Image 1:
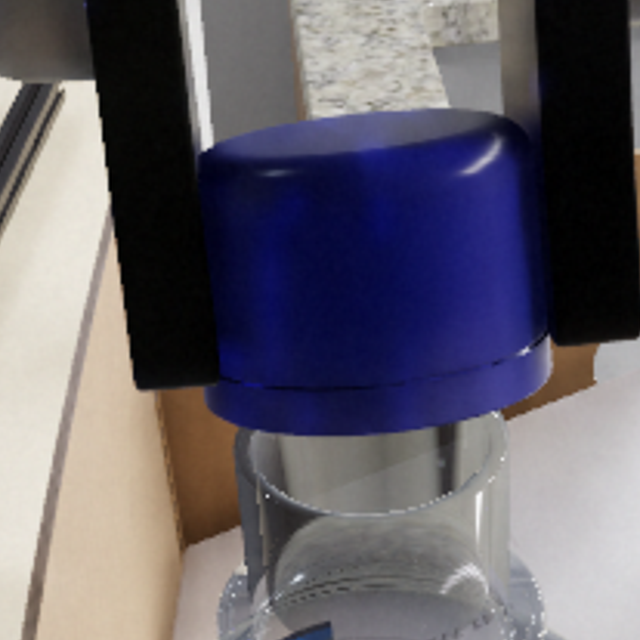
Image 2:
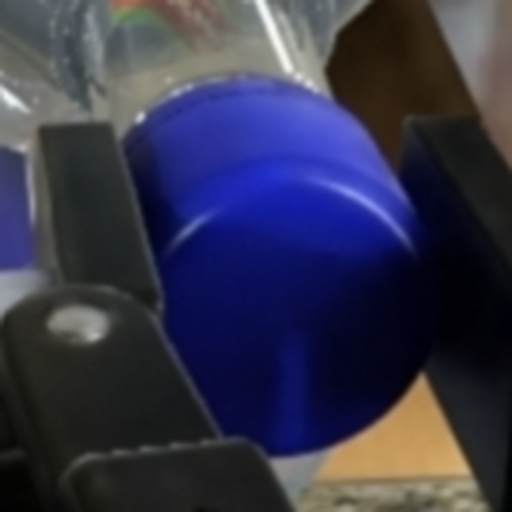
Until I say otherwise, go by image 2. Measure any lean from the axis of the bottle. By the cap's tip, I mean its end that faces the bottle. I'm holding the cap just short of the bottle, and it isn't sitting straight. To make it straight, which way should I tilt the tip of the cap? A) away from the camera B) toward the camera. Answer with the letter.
B

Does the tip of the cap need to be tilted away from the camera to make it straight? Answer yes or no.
no

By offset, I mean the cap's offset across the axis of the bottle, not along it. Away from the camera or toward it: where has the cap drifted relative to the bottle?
Away from it

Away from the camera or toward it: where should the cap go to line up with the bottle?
Toward it

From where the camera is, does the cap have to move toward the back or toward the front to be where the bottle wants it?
front

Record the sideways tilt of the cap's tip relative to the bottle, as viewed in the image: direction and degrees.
Left, 4°

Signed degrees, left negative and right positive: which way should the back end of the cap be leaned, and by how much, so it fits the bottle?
-4°

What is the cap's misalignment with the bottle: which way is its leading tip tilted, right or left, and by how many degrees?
Left, 4 degrees
